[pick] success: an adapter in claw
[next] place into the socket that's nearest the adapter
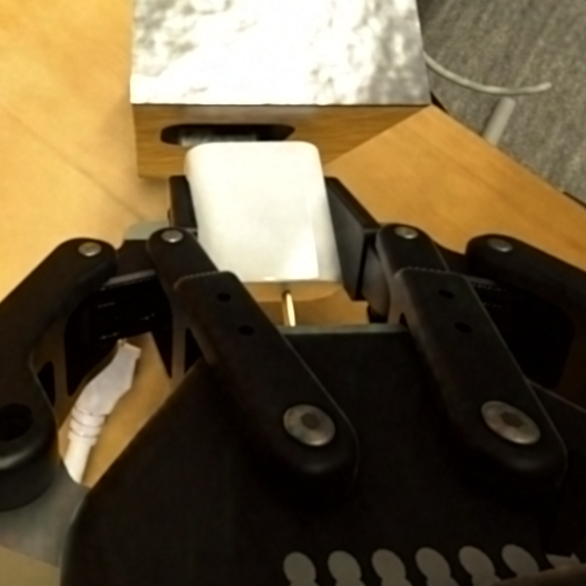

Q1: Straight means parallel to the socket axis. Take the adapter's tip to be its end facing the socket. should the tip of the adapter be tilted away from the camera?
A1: no
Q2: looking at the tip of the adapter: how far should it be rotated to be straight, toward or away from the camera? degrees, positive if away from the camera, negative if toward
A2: -13.9°
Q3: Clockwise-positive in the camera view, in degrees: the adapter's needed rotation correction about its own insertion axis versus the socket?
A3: 1.8°
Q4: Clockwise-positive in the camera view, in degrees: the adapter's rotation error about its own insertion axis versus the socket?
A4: -1.8°
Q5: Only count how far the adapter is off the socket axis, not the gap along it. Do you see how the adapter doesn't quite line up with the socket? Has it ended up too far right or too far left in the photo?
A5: It's ended up too far right.
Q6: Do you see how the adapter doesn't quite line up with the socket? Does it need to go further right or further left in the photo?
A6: It needs to go further left.
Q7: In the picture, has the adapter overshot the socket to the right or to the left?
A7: It has overshot to the right.
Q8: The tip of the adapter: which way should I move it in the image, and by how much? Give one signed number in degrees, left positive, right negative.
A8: -2.9°
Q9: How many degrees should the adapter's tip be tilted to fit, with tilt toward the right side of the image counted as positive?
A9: 2.9°
